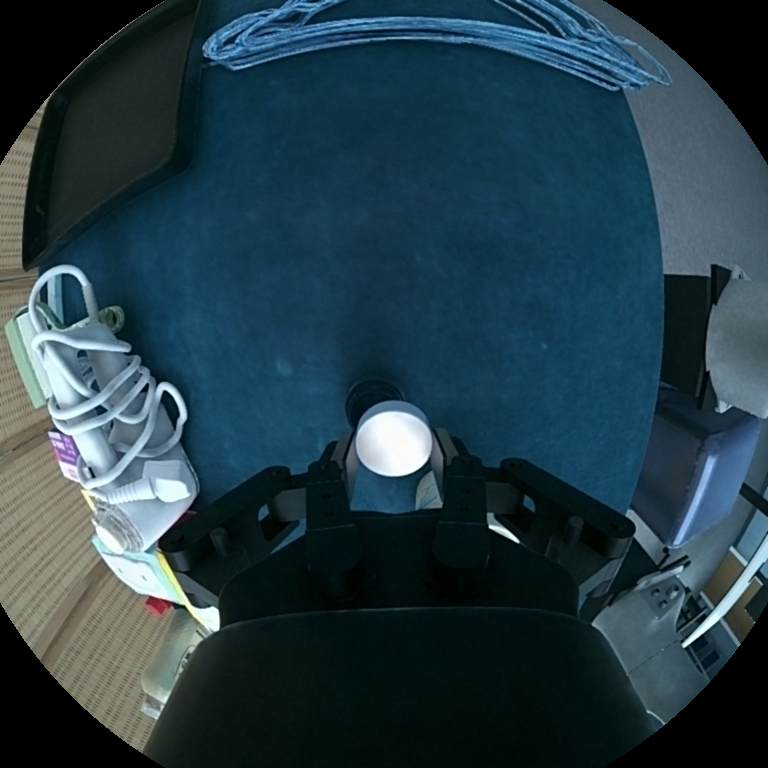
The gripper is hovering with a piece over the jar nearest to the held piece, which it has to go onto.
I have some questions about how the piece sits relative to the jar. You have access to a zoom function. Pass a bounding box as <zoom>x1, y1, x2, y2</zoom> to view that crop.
<zoom>320, 320, 470, 470</zoom>
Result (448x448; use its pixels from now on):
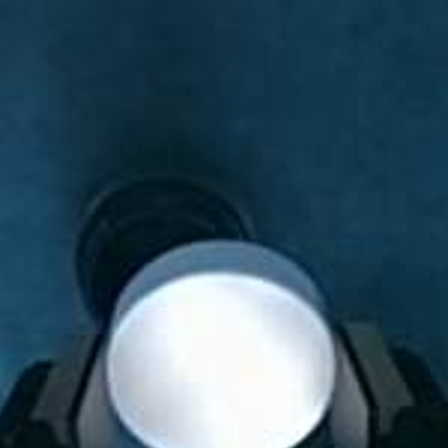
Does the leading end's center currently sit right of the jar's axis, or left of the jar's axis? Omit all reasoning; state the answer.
right
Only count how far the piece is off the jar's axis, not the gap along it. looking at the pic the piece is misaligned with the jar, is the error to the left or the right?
to the right
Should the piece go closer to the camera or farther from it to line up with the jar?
Farther
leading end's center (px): x=220, y=340
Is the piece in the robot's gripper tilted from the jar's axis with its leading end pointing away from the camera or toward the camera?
toward
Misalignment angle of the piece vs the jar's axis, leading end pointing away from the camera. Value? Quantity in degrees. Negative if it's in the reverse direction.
-4
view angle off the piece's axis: 30°
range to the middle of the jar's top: 19.8 cm
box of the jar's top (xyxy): [80, 207, 244, 359]
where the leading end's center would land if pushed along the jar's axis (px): x=219, y=272
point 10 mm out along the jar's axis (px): x=160, y=304
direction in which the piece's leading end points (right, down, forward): [0.01, -0.35, 0.94]
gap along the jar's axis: 33.7 mm
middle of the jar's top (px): x=162, y=286
